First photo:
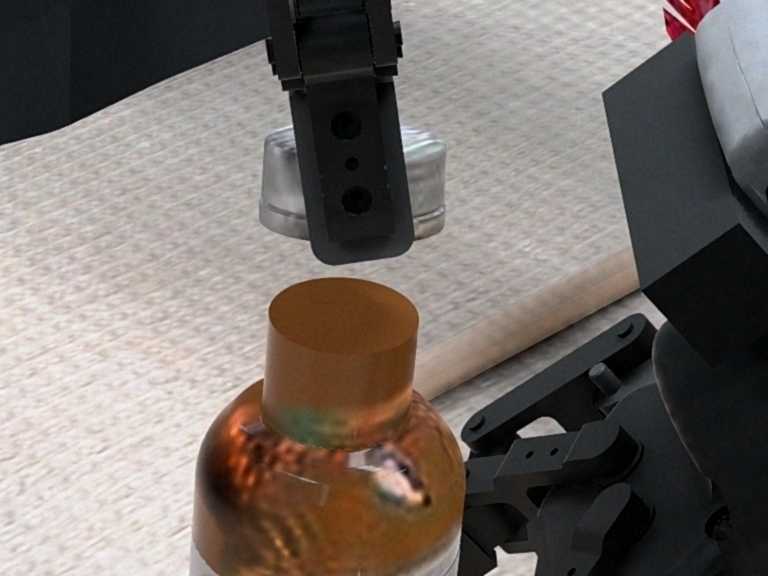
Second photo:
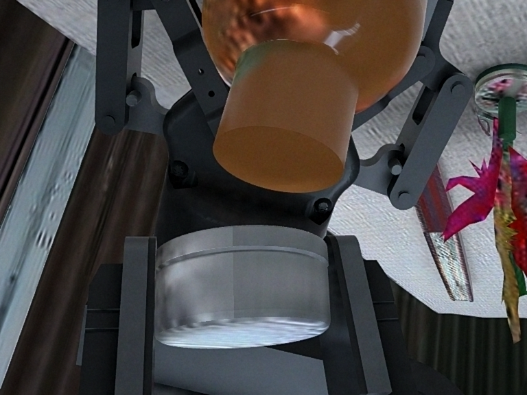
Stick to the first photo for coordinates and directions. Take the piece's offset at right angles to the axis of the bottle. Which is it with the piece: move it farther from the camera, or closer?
Move it farther from the camera, 4.0 mm.
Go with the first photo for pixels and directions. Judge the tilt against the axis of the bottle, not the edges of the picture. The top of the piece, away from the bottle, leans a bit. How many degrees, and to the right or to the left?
2° to the left
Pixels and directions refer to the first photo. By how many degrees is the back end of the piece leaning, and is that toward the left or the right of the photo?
2°, toward the left.
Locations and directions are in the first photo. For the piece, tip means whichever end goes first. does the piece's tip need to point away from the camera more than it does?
yes
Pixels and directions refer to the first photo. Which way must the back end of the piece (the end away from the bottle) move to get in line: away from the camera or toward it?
Toward it
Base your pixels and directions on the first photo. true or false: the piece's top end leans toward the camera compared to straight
false
